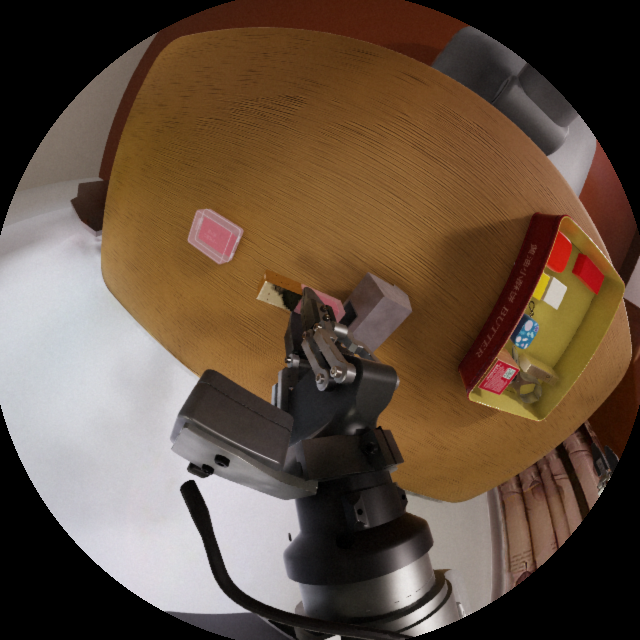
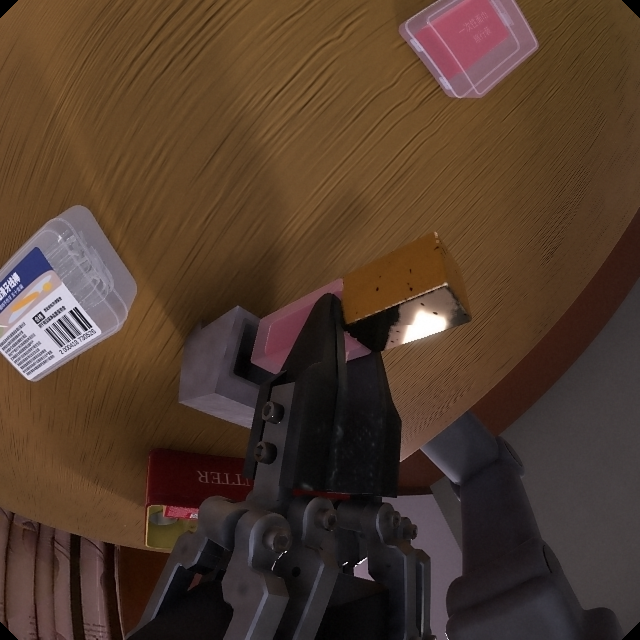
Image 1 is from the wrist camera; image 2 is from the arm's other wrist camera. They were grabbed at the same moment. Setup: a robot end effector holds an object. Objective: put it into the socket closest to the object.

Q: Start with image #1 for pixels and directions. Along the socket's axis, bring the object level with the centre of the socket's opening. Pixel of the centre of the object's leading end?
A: [345, 316]
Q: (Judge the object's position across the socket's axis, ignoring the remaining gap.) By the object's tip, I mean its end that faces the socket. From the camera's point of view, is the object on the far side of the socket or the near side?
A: The far side
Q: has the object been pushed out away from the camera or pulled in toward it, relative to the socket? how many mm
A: pushed out away from the camera, 2 mm
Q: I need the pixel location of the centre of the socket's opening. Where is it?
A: [346, 316]
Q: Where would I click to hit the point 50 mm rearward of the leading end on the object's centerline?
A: [292, 295]
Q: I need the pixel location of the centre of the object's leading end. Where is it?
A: [337, 313]
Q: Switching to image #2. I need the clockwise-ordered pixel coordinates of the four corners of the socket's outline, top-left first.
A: [246, 322], [285, 344], [276, 392], [232, 373]
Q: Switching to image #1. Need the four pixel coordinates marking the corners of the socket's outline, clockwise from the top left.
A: [349, 300], [357, 316], [342, 333], [336, 317]
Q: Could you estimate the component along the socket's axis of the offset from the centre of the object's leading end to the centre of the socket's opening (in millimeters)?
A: 9 mm
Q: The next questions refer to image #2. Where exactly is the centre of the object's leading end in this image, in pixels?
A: [272, 349]
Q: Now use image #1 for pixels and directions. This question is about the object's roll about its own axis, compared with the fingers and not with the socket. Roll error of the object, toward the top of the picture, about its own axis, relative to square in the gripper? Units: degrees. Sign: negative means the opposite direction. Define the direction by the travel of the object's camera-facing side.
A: 0
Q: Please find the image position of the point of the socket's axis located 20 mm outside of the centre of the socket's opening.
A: [329, 310]
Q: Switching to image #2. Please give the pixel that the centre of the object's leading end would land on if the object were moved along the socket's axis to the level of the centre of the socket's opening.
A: [259, 354]
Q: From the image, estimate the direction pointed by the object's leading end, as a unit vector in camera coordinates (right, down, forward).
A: [-0.73, 0.32, 0.61]
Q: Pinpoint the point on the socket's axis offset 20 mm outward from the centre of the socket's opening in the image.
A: [290, 347]
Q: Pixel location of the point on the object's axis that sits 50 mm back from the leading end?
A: [369, 310]
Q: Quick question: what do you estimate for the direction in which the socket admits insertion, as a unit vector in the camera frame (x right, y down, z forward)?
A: [-0.72, 0.31, 0.62]
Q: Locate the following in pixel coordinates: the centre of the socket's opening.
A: [261, 357]
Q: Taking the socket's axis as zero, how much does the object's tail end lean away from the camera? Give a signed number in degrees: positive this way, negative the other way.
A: +1
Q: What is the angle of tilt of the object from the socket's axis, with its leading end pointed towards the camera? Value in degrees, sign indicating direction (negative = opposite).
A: +1
